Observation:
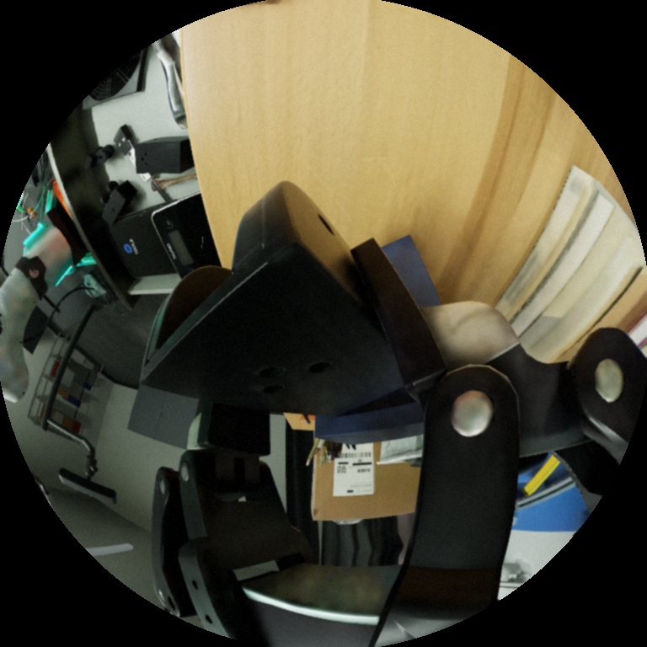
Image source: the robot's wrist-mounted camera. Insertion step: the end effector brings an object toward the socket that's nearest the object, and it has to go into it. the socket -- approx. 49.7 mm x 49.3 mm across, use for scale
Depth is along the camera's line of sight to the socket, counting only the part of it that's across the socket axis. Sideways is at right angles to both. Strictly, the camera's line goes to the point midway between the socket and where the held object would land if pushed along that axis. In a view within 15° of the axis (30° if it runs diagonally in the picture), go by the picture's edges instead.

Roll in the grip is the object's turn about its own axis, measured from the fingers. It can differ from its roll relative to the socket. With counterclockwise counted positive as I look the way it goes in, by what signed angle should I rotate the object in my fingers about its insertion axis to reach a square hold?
-3°
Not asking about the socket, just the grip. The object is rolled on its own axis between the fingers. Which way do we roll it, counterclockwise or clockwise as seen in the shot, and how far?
Clockwise, 3°
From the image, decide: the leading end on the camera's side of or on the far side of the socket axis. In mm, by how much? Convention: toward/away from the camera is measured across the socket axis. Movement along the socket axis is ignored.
camera's side, 6.2 mm
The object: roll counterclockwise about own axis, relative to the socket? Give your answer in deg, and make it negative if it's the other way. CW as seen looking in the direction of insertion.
+11
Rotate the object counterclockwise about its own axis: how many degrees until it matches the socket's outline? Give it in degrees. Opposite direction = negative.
-11
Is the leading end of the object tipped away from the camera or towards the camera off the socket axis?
away
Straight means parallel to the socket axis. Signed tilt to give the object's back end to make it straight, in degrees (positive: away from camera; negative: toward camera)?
+9°
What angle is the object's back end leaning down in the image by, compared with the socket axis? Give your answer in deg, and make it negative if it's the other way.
+4
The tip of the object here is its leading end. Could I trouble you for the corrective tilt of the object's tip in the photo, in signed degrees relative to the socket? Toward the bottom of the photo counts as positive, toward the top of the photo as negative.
+4°
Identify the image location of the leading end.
(360, 355)
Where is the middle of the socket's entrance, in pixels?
(372, 368)
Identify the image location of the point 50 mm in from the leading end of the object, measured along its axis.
(290, 308)
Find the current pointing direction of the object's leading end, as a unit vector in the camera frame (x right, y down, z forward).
[0.53, 0.38, 0.76]
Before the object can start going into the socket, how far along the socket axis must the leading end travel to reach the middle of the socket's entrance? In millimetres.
25.1 mm
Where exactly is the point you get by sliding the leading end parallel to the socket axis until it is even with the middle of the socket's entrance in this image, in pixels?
(380, 373)
